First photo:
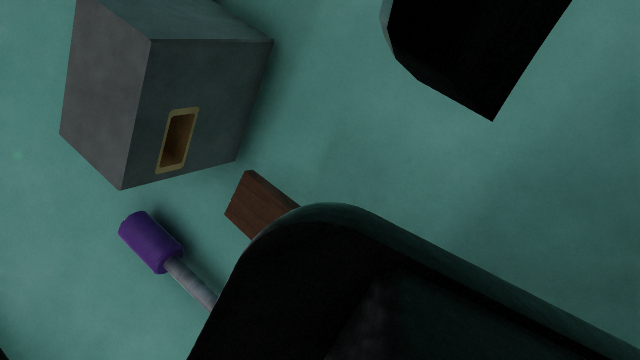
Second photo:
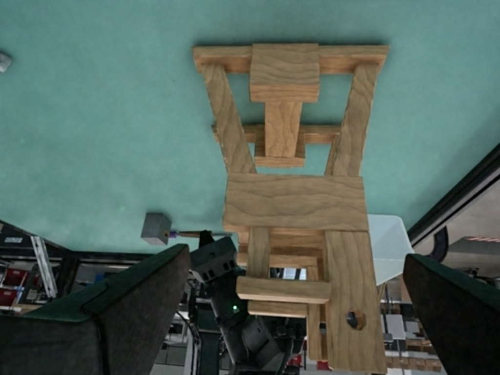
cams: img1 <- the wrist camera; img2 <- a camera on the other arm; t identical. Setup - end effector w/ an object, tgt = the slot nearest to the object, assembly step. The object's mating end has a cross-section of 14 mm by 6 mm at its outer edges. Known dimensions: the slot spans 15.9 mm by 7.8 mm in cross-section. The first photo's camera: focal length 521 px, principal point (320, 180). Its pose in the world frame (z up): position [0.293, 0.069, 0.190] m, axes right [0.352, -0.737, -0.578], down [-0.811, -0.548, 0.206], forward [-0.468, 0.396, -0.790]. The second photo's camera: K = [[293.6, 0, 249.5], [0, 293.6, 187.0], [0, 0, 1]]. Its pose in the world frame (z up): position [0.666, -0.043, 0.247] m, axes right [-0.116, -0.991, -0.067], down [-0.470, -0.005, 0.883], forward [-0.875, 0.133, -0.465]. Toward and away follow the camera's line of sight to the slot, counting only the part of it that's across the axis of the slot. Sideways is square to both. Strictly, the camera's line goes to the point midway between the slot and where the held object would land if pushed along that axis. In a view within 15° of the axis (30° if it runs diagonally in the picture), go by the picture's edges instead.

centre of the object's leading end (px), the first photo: (237, 191)
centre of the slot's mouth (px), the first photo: (177, 140)
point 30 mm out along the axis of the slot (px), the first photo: (255, 205)
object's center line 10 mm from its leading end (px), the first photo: (264, 214)
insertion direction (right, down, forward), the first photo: [-0.74, -0.55, 0.40]
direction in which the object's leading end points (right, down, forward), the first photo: [-0.74, -0.56, 0.38]
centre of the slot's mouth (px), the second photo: (166, 234)
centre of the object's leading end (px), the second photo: (179, 234)
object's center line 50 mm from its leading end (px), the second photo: (209, 234)
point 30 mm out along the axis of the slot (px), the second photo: (183, 235)
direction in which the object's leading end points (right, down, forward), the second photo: [-0.99, -0.01, 0.12]
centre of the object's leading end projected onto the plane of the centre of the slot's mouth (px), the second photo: (167, 233)
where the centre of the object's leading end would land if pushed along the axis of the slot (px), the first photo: (182, 146)

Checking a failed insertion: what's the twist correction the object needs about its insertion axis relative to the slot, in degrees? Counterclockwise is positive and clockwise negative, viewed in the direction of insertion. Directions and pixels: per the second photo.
9°

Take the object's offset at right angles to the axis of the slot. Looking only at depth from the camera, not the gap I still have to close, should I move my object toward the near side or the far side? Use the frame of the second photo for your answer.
Toward the near side.

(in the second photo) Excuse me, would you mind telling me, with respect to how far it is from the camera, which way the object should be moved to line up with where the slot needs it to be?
Nearer the camera

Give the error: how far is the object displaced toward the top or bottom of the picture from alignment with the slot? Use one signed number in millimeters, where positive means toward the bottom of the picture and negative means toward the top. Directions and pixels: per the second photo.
-1.7 mm

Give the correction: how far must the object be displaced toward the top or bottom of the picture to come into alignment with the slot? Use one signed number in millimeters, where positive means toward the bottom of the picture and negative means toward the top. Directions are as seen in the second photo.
+1.7 mm

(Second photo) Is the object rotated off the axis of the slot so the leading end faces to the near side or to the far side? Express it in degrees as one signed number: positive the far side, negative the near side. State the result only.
-1

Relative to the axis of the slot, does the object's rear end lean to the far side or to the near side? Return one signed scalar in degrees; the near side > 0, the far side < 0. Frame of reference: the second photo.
-1

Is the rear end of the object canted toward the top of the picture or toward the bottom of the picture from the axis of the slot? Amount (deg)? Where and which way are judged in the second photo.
0 degrees
